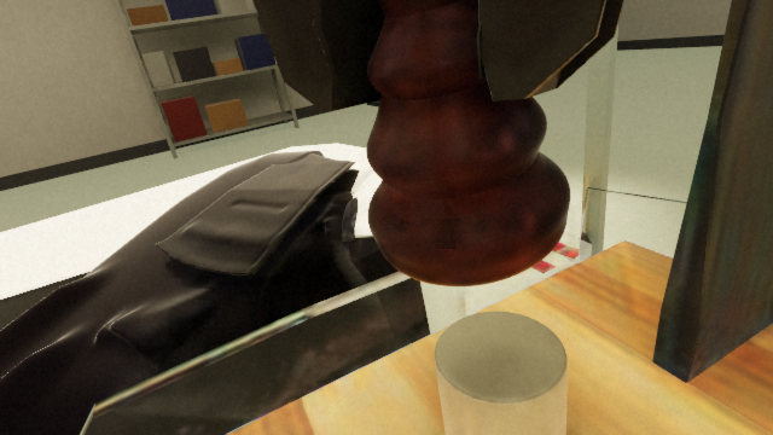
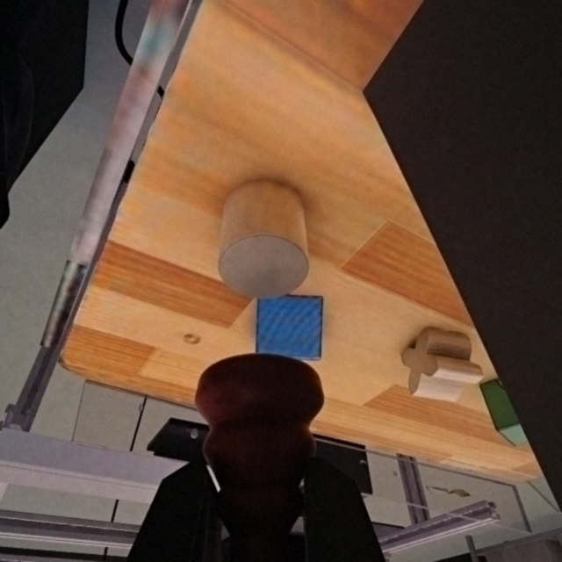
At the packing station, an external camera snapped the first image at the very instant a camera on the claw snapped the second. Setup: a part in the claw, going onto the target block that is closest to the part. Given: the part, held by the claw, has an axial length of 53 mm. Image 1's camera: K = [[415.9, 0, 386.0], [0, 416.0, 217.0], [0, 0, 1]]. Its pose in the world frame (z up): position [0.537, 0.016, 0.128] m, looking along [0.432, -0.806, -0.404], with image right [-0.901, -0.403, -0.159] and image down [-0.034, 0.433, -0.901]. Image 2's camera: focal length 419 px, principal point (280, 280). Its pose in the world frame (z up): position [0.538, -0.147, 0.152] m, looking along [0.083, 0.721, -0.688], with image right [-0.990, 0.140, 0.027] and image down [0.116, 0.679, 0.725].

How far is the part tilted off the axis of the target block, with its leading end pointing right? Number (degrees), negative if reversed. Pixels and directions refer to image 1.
3.5
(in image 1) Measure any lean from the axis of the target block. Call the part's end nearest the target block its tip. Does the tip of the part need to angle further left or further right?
Further left
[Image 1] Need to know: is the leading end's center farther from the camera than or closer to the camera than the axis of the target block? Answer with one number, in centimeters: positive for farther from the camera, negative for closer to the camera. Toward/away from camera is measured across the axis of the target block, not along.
-0.6
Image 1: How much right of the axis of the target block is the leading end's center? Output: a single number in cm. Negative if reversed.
-0.4
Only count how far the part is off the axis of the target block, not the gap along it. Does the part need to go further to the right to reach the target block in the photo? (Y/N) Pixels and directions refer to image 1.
Y
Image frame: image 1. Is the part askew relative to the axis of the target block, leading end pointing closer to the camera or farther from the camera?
Farther
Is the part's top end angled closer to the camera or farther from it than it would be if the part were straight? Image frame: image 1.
It's angled closer to the camera.
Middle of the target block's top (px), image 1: (497, 349)
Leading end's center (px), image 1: (469, 235)
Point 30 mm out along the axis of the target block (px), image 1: (489, 229)
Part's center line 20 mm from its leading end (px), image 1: (451, 131)
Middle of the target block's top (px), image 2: (263, 270)
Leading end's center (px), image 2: (260, 372)
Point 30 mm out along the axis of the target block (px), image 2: (263, 351)
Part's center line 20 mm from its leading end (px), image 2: (259, 450)
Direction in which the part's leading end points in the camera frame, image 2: [-0.03, -0.82, 0.57]
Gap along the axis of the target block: 3.2 cm
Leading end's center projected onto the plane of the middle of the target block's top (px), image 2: (260, 285)
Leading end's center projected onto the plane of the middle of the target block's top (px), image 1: (481, 369)
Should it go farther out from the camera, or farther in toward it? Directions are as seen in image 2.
Farther in toward the camera, 7 mm.
